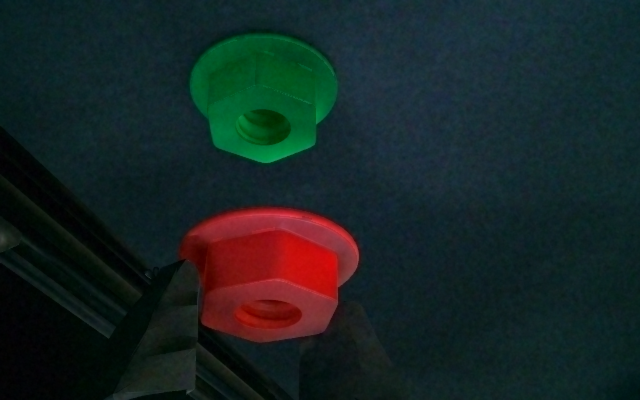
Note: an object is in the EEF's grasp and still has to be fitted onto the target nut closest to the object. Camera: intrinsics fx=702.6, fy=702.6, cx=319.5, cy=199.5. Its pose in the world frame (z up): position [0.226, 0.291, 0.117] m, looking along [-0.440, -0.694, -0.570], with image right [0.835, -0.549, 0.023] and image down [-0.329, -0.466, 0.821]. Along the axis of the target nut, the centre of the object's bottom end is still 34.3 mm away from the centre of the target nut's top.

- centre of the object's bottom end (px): [269, 254]
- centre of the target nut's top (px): [262, 128]
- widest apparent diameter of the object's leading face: 178 px
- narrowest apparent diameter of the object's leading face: 91 px
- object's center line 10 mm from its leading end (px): [268, 301]
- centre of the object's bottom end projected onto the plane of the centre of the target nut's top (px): [272, 120]

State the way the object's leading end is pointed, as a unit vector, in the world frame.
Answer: [0.01, 0.00, -1.00]

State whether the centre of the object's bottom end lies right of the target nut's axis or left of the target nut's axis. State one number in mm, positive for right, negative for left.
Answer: 2

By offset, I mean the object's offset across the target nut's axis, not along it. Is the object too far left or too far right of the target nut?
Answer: right

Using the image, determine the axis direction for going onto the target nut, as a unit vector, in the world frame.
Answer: [0.00, 0.00, -1.00]

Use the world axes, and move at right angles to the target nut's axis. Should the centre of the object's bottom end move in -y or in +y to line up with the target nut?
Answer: -y

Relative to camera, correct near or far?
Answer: Far

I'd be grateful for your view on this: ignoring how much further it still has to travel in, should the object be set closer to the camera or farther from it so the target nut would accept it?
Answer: farther

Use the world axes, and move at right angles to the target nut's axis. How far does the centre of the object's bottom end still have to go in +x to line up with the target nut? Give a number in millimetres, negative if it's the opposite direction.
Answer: -3

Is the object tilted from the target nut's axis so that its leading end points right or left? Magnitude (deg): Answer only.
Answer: 0 degrees
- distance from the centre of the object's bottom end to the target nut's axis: 4 mm
